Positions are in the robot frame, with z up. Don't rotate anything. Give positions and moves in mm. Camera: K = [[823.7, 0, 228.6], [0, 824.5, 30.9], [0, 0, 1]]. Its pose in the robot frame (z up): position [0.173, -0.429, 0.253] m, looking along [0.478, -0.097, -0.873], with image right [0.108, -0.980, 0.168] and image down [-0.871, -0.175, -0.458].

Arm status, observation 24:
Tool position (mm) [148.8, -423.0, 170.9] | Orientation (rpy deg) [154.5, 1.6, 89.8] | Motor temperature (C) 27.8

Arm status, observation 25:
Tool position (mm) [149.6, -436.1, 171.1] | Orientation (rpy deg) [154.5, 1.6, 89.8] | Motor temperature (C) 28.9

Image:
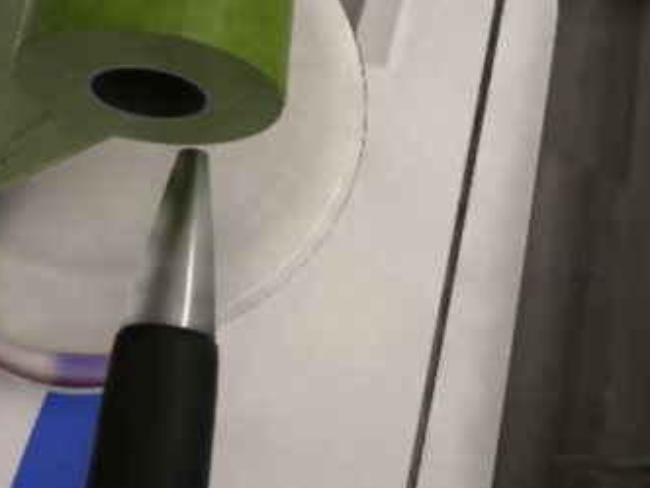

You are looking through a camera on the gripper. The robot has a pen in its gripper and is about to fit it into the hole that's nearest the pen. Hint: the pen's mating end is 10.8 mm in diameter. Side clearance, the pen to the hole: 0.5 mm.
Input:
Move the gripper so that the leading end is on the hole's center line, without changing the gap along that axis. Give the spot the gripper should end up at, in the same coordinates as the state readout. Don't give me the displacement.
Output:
[149.6, -430.1, 178.5]

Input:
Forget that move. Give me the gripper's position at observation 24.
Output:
[148.8, -423.0, 170.9]

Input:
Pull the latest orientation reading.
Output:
[154.5, 1.6, 89.8]
